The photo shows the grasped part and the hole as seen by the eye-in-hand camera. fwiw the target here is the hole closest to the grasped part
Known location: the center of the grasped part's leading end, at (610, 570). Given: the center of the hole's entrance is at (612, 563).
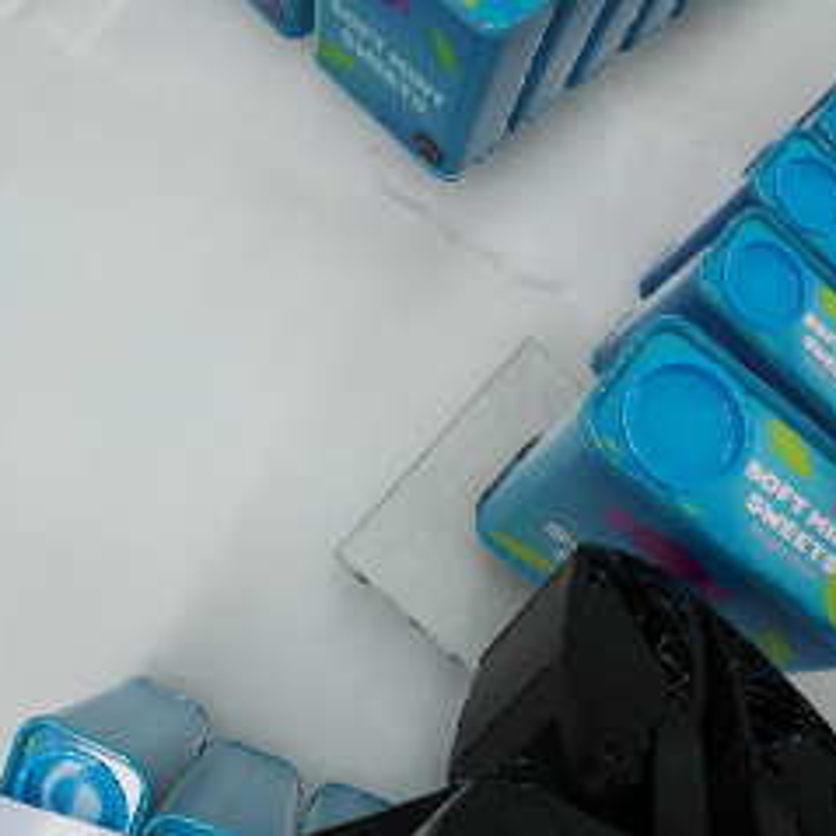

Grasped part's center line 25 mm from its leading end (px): (642, 557)
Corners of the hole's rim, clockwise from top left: (545, 421), (748, 600), (677, 698), (462, 518)
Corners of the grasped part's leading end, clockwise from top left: (533, 440), (743, 605), (687, 698), (463, 528)
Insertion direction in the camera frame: [-0.28, 0.24, 0.93]
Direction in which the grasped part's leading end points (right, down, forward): [-0.31, 0.37, 0.88]
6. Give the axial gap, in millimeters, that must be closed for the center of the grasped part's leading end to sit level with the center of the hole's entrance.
Can't tell exactly at this size: roughly 0 to 19 mm. A closer look would settle it.
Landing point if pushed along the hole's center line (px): (600, 571)
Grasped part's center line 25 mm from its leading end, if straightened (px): (640, 569)
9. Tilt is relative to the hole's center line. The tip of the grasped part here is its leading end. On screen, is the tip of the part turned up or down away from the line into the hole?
down
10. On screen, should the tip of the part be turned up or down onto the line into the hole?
up
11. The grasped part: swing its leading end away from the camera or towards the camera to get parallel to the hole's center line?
Away
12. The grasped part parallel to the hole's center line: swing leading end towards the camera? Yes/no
No
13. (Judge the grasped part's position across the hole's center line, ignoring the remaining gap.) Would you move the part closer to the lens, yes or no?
No
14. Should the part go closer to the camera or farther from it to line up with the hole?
Farther
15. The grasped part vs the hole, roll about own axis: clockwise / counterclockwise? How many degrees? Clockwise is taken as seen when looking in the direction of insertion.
2 deg counterclockwise
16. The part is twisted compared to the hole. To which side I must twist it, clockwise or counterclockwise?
Clockwise
